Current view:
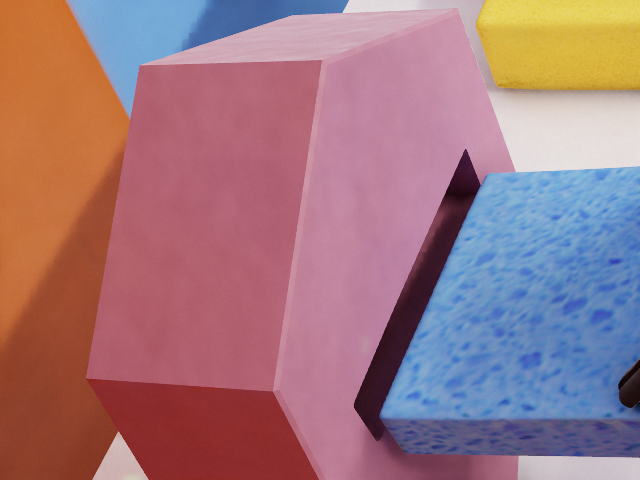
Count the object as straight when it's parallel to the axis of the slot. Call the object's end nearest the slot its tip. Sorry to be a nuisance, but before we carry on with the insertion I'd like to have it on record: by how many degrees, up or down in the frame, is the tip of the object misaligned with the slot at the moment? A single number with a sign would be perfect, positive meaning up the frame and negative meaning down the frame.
-3°
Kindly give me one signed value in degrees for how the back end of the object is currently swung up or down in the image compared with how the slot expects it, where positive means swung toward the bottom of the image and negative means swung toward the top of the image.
-3°
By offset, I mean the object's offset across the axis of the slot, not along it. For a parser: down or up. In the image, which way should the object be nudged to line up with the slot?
up
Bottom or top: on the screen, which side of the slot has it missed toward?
bottom
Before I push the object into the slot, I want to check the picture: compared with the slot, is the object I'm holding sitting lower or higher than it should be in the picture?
lower
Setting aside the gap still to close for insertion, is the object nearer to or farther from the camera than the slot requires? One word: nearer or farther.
farther
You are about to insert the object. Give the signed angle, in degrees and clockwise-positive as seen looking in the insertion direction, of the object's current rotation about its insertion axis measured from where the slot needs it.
+2°
